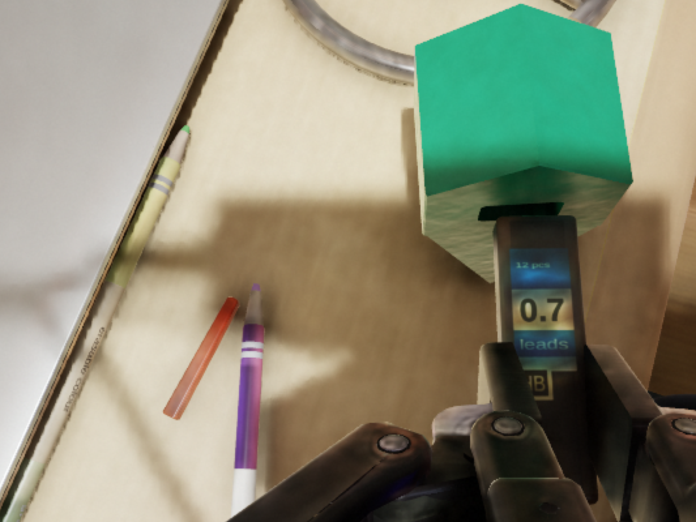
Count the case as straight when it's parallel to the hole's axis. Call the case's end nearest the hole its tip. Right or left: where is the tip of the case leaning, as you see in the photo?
right
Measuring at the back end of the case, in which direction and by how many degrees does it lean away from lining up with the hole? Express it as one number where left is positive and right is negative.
+2.5°
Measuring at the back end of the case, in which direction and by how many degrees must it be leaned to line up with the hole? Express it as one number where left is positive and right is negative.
-2.5°
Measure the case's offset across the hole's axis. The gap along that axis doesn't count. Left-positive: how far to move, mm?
2.9 mm
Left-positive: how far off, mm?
-2.9 mm
